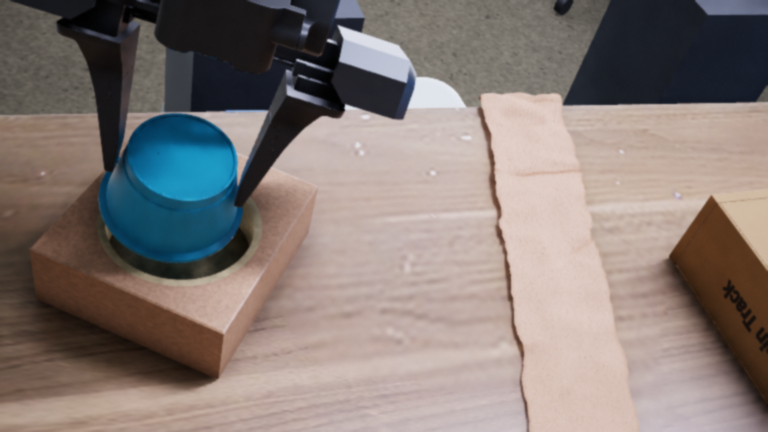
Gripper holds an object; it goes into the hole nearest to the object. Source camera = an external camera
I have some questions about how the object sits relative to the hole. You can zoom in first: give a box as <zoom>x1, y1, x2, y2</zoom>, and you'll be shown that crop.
<zoom>20, 70, 290, 340</zoom>
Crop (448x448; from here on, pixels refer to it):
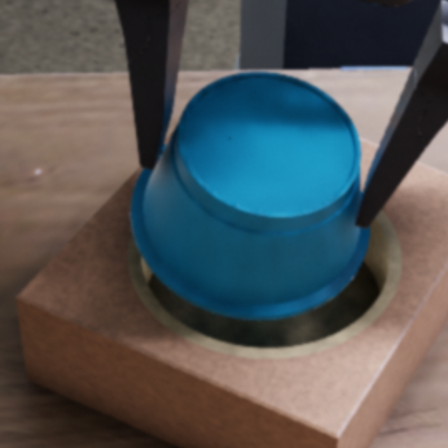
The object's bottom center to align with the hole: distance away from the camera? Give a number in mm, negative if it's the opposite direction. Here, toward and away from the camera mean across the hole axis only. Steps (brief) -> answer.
Bottom at (252, 219), hole at (268, 253)
Gap along the axis ≈ 8.0 mm
Pushed straight in, it lands at (252, 236)
Its miss has a component of 16.1 px away from the camera
Scale that way ≈ 2.26 px/mm
Offset = 16.1 / 2.26 = 7.1 mm
Answer: -7.1
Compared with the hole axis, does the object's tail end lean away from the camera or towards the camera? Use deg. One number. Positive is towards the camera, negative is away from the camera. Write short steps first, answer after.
Bottom at (252, 219)
30 mm back along its center line: (265, 166)
If it were straight, that would be at (255, 153)
The difference has a component of 10.8 px towards the camera
At about 2.27 px/mm, that's 10.8 / 2.27 = 4.8 mm
Its tail end leans asin(4.8 / 30) = 9° that way, so its bottom points away from the camera
Answer: 9
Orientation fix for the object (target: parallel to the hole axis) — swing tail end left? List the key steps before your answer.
Bottom at (252, 219)
30 mm back along its center line: (265, 166)
If it were straight, that would be at (255, 153)
The difference has a component of 10.9 px right
At about 3.34 px/mm, that's 10.9 / 3.34 = 3.3 mm
Its tail end leans asin(3.3 / 30) = 6° that way, so its bottom points left
Answer: Yes
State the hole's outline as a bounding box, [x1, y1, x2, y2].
[141, 168, 388, 348]
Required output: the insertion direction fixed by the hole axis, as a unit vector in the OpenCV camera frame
[-0.20, 0.67, 0.71]
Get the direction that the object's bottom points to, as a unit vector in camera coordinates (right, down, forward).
[-0.33, 0.54, 0.78]
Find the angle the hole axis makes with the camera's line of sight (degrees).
42
